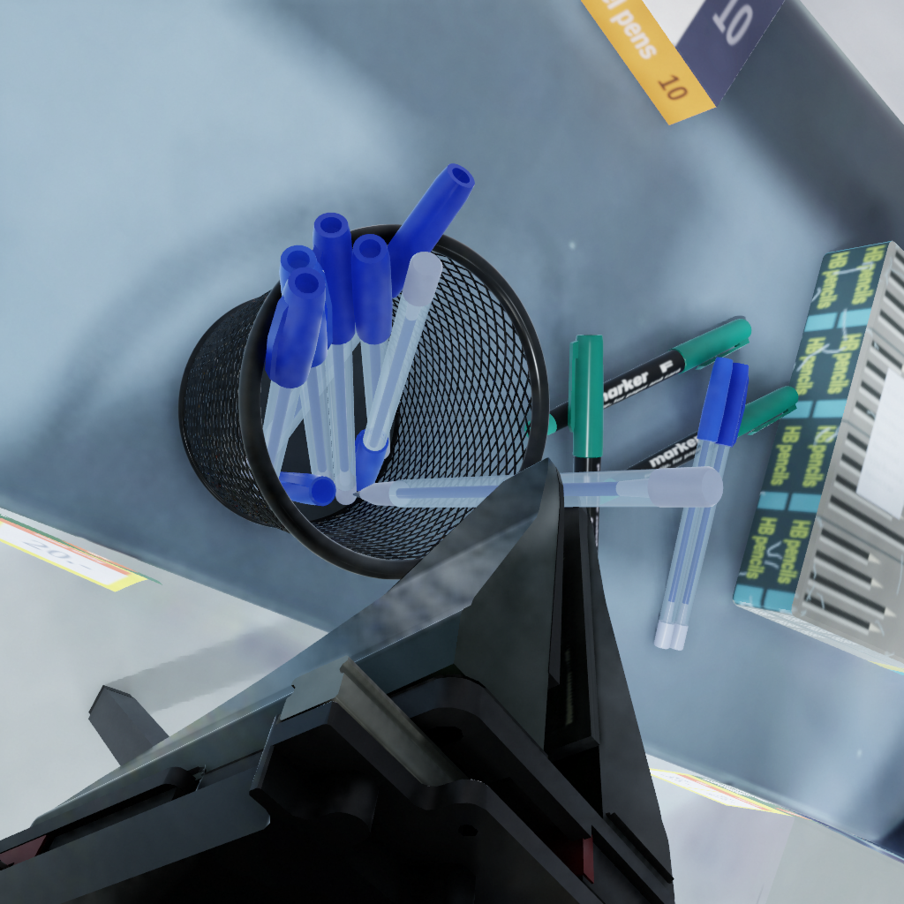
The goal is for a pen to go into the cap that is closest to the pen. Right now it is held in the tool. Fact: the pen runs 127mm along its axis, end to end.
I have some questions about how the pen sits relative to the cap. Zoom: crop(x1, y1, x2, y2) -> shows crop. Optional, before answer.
crop(290, 440, 410, 560)
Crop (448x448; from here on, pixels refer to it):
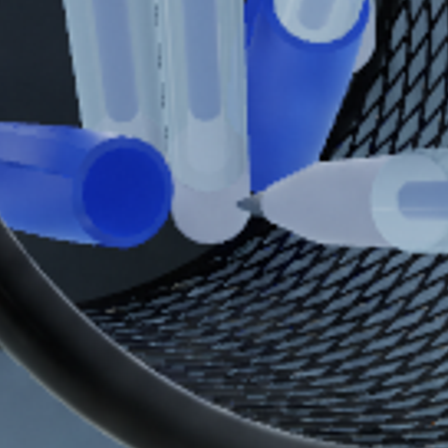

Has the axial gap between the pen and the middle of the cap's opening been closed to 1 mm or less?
no
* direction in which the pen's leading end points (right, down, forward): [-0.61, 0.05, 0.79]

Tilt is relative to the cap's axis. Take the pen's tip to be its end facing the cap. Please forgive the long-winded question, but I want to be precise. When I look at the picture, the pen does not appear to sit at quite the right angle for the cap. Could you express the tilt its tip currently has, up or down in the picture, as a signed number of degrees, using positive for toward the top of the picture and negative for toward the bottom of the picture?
-5°
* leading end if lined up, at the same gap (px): (203, 204)
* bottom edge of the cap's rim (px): (116, 237)
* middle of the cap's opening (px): (123, 192)
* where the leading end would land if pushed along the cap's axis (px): (159, 192)

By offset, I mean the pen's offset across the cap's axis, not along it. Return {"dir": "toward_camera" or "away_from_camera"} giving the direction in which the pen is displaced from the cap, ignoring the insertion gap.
{"dir": "away_from_camera"}

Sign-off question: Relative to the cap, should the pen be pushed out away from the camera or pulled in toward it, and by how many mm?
In toward the camera, 3.2 mm
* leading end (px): (239, 204)
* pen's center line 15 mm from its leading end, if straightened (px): (328, 218)
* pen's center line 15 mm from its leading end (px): (340, 202)

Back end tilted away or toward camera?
away

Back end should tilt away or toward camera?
toward
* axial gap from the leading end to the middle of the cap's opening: 15.0 mm
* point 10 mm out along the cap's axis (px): (176, 200)
